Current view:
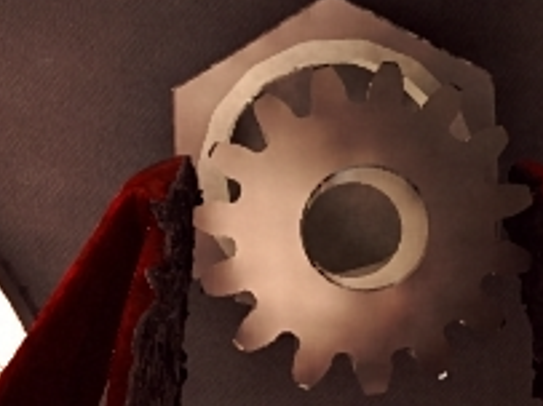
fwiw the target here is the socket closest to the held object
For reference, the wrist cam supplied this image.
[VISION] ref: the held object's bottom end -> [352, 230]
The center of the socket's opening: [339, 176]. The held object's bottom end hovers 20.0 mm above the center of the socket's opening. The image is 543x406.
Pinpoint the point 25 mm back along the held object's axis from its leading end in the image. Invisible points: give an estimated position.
[366, 228]

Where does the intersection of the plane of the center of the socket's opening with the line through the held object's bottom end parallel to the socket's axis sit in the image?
[342, 211]

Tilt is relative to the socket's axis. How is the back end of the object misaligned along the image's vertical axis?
Tilted up

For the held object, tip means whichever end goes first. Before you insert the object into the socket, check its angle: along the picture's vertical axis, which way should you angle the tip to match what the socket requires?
Up

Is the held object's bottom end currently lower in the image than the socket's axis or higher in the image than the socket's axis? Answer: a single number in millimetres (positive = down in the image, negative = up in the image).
6.4

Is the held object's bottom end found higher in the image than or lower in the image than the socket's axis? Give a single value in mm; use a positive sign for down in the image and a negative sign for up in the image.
6.4

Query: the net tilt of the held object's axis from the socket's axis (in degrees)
11°
